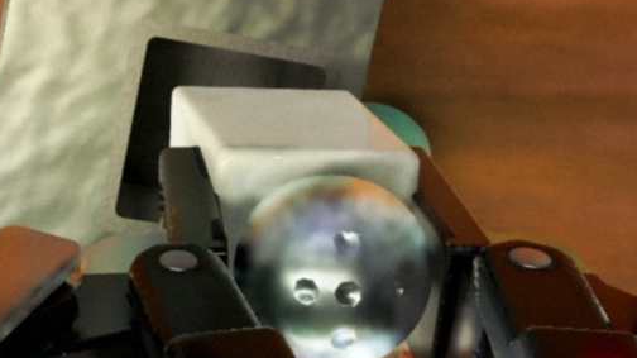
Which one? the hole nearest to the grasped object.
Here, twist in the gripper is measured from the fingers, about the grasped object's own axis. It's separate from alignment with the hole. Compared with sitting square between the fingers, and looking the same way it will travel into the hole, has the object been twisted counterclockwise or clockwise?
clockwise

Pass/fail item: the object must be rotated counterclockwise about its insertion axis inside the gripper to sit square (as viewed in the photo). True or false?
True

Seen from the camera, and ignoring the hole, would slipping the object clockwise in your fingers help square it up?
No

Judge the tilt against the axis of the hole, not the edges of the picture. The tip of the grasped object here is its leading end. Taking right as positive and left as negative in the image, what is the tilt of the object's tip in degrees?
6°

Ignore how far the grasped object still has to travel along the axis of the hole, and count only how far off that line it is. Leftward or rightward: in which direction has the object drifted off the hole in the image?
Rightward

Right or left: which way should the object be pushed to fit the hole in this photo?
It should be pushed to the left.

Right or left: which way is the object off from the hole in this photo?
It's off to the right.

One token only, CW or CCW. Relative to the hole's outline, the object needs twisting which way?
CW

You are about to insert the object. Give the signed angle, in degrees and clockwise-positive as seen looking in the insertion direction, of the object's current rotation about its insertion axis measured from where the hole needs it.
-9°

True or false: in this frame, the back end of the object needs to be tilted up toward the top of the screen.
False

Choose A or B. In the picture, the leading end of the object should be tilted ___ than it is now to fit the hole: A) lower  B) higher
B

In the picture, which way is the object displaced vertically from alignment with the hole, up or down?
Down
